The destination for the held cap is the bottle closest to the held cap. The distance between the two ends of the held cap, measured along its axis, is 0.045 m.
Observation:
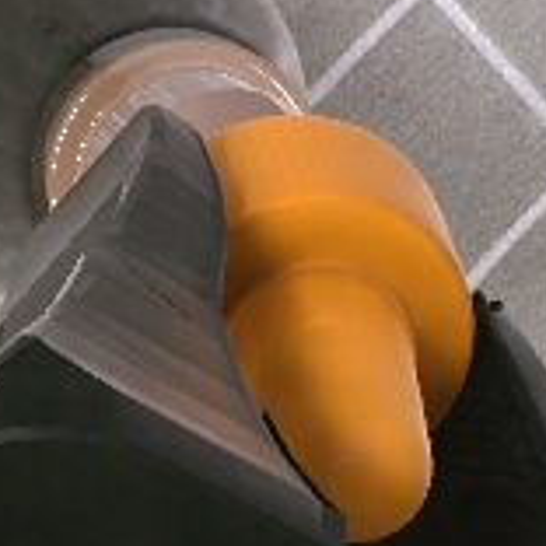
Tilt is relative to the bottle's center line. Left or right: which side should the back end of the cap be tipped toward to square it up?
Right

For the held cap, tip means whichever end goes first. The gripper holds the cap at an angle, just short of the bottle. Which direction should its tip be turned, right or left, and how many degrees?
Left, 7 degrees

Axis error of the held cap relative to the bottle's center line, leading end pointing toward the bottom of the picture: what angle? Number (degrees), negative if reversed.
-12

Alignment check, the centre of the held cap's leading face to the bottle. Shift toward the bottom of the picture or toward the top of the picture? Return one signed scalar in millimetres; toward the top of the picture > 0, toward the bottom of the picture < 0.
2

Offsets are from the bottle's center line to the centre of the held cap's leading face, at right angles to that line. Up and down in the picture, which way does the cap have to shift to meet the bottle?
Up
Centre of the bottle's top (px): (197, 185)
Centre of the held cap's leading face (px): (284, 264)
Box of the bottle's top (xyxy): [80, 69, 309, 299]
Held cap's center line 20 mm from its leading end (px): (318, 358)
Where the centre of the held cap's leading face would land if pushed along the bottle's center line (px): (207, 206)
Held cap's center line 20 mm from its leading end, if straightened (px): (346, 311)
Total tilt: 14°
